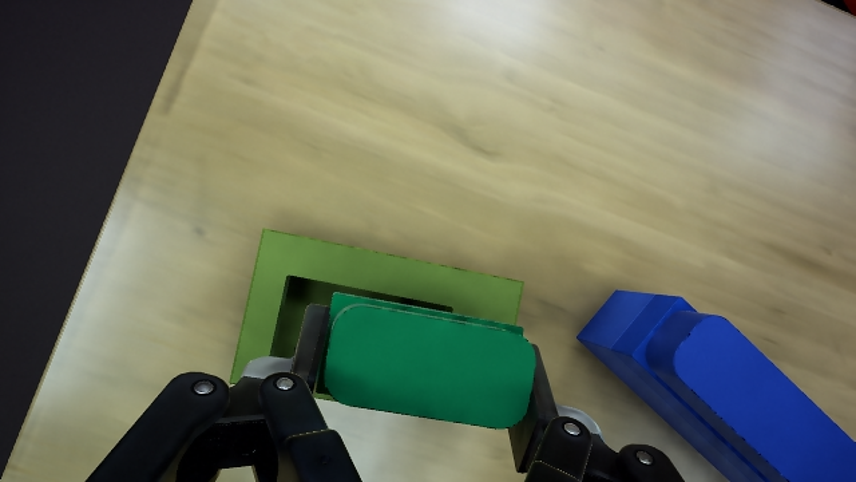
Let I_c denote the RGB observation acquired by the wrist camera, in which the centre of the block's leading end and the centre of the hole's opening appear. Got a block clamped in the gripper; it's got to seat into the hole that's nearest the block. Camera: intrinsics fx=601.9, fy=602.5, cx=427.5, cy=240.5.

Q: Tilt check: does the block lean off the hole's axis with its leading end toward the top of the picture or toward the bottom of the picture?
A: down
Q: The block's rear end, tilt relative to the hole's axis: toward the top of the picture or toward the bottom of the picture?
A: up
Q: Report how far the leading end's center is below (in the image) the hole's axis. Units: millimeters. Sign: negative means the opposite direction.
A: +4
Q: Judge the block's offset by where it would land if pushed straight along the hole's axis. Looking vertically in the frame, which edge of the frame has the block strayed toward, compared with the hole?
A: The bottom edge
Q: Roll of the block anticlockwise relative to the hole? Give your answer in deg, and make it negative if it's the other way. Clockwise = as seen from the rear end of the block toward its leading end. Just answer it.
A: +1
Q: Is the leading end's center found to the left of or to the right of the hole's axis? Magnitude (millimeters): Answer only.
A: 17 mm right
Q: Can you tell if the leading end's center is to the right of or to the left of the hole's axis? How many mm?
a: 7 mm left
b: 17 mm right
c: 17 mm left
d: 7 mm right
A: b
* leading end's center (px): [408, 346]
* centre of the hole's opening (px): [362, 334]
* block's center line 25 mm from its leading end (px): [417, 354]
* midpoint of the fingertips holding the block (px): [420, 342]
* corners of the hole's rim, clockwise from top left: [286, 274], [453, 307], [436, 393], [267, 363]
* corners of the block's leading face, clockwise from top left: [333, 291], [494, 320], [480, 401], [317, 374]
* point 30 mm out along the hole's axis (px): [365, 345]
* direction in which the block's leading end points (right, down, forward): [-0.15, 0.07, 0.99]
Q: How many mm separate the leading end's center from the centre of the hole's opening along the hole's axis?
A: Unclear from nearly end-on: about 0 to 21 mm. A look from the side would settle it.
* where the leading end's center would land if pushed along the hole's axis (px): [406, 344]
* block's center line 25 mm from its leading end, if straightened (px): [415, 357]
